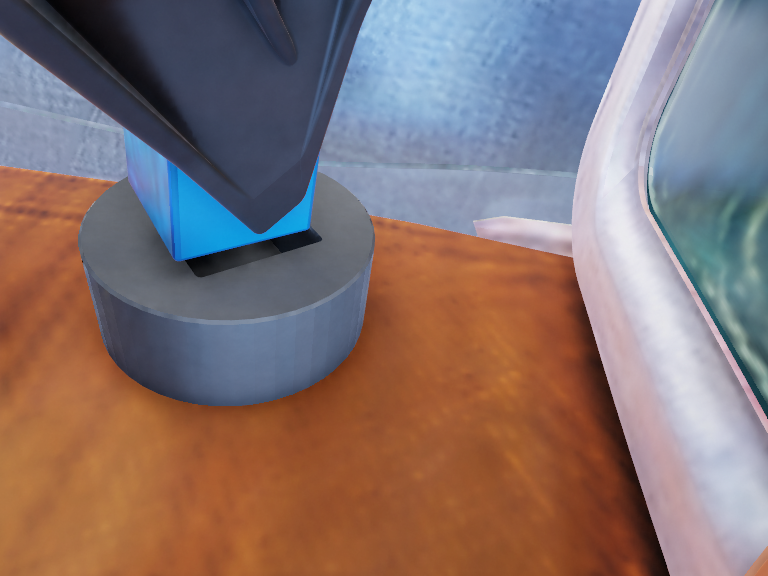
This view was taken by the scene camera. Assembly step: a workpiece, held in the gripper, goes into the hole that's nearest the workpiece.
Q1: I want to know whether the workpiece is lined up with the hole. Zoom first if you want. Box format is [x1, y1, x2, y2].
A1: [80, 110, 430, 460]
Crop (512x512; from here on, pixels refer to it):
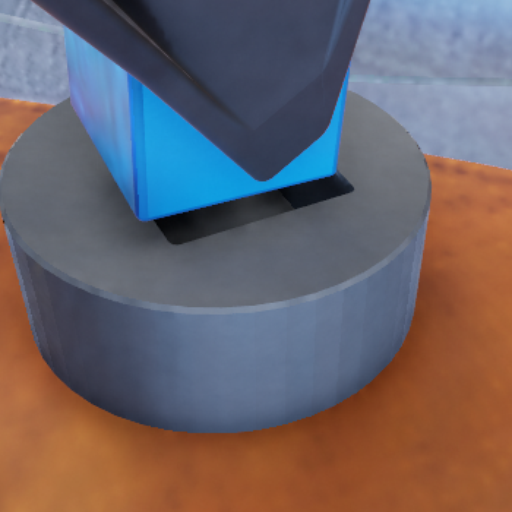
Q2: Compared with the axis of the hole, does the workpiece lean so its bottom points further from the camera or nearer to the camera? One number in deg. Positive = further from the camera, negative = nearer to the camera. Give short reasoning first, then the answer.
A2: Bottom at (203, 139)
10 mm back along its center line: (203, 81)
If it were straight, that would be at (199, 79)
The difference has a component of 2.4 px nearer to the camera
At about 3.68 px/mm, that's 2.4 / 3.68 = 0.7 mm
Its top leans asin(0.7 / 10) = 4° that way, so its bottom points further from the camera
Answer: 4
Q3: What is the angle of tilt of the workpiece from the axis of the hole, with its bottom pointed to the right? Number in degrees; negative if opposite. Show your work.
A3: Bottom at (203, 139)
10 mm back along its center line: (203, 81)
If it were straight, that would be at (199, 79)
The difference has a component of 3.6 px to the right
At about 7.45 px/mm, that's 3.6 / 7.45 = 0.5 mm
Its top leans asin(0.5 / 10) = 3° that way, so its bottom points to the left
Answer: -3
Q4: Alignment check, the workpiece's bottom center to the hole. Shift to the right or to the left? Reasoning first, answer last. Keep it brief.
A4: Bottom at (203, 139), hole at (226, 164)
Gap along the axis ≈ 7.8 mm
Pushed straight in, it lands at (206, 182)
Its miss has a component of 21.0 px to the left
Scale that way ≈ 6.66 px/mm
Offset = 21.0 / 6.66 = 3.2 mm
Answer: Right
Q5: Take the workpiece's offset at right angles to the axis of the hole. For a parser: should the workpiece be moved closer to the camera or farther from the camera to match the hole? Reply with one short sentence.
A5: It should be moved farther from the camera.
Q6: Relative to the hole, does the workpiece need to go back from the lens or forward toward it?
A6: Back from the lens, 4.5 mm.
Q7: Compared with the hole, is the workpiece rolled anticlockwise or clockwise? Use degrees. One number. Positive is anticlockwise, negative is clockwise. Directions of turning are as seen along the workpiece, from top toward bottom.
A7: -2
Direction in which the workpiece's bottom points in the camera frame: [-0.19, 0.71, 0.68]
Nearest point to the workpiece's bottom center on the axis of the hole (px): (224, 122)
